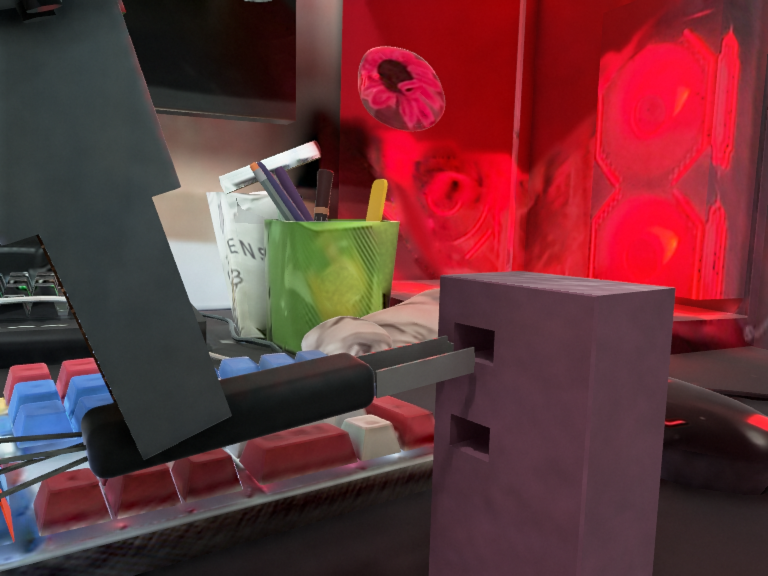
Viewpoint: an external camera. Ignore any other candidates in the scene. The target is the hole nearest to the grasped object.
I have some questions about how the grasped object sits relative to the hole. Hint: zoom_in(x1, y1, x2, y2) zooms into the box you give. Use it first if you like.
zoom_in(280, 240, 530, 490)
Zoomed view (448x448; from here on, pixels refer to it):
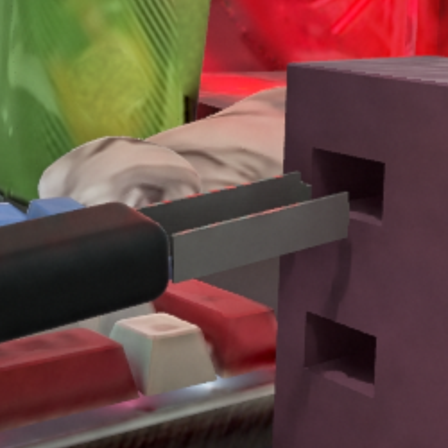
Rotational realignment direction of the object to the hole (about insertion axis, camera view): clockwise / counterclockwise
counterclockwise
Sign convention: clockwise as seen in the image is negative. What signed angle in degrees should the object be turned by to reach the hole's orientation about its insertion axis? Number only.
5
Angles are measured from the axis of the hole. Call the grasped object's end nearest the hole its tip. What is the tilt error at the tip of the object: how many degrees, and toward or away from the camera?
9° toward the camera
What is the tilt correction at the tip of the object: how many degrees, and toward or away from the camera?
9° away from the camera
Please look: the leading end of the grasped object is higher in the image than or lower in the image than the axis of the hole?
Lower
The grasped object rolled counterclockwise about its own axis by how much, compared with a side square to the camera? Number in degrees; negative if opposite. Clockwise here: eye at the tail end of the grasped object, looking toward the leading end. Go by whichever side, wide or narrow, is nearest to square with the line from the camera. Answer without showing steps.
-25
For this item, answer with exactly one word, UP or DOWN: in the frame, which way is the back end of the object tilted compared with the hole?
DOWN
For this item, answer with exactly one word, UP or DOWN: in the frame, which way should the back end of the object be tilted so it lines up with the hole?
UP
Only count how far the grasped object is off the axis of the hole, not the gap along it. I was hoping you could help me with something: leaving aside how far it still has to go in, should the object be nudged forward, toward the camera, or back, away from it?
forward
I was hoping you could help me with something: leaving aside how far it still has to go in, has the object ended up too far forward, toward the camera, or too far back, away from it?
back
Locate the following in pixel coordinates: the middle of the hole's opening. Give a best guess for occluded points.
[346, 185]
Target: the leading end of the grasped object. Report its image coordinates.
[325, 202]
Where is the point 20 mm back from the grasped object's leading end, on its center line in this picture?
[196, 233]
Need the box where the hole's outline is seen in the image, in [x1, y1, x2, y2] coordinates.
[310, 147, 385, 226]
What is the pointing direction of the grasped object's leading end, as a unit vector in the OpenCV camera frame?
[0.85, -0.14, 0.50]
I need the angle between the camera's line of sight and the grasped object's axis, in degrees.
54
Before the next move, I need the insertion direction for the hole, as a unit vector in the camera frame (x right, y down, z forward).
[0.78, -0.05, 0.62]
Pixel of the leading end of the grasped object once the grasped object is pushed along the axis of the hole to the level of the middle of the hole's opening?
[336, 200]
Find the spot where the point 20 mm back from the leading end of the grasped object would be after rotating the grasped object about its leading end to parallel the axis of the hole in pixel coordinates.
[209, 221]
